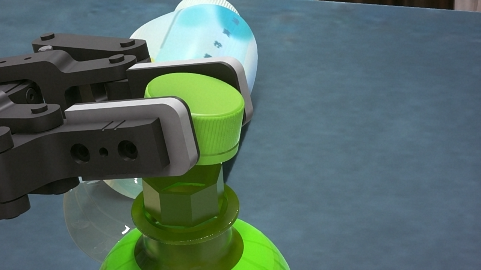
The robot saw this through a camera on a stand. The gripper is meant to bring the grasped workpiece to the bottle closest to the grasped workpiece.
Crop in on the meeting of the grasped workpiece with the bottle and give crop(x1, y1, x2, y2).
crop(100, 80, 270, 250)
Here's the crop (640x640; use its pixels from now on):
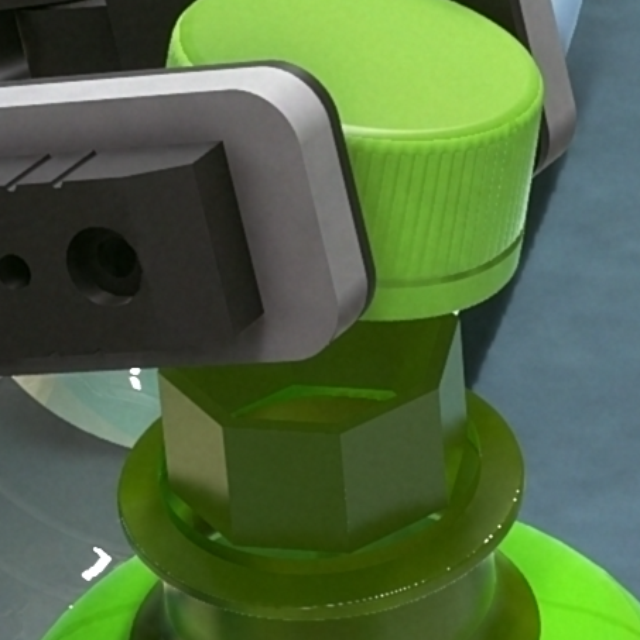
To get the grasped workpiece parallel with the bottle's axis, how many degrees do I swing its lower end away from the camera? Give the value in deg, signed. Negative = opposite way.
7
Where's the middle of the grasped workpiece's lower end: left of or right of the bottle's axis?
right
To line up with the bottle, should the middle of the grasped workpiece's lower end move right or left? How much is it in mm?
left, 2.6 mm
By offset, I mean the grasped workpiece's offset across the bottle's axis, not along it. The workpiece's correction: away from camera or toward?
Away from the camera.
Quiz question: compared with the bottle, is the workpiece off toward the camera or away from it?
Toward it
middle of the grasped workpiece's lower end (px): x=330, y=228
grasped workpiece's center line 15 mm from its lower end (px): x=359, y=60
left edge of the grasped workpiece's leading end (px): x=141, y=207
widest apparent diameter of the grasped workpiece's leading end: 381 px
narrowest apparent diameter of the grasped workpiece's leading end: 174 px
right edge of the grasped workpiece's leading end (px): x=518, y=249
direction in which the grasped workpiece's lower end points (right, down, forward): [-0.16, 0.88, 0.45]
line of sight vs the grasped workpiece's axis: 63°
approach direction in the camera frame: [0.05, 0.81, 0.58]
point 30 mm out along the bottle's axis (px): x=280, y=37
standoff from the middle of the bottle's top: 14.1 mm
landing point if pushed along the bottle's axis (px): x=342, y=370
